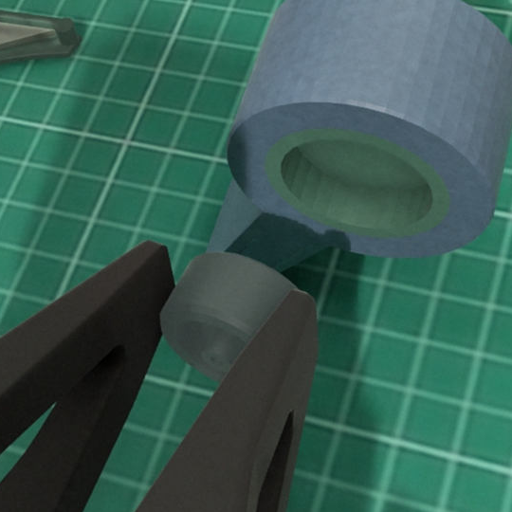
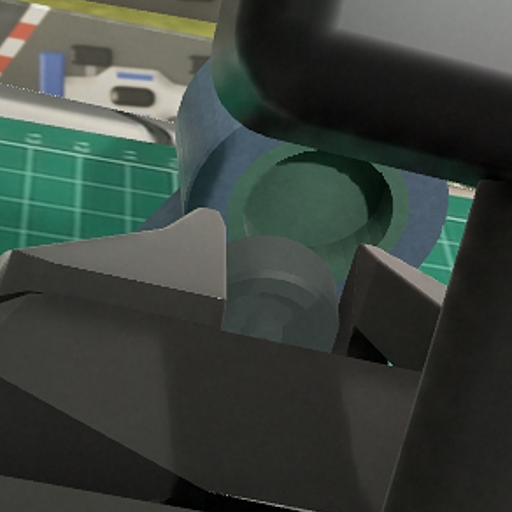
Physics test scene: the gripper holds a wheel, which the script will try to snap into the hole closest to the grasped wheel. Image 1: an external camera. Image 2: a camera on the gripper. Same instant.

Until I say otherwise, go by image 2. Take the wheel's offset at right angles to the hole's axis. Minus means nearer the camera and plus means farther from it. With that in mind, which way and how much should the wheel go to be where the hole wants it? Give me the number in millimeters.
+3 mm
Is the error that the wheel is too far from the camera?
No
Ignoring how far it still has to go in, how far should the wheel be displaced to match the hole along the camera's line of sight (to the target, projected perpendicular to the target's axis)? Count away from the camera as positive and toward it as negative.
+3 mm
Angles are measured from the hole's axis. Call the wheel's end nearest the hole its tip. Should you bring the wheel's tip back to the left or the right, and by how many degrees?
The left, 5°
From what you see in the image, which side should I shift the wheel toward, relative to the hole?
The right
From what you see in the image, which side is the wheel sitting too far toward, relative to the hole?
The left
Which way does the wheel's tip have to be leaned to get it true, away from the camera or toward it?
Toward
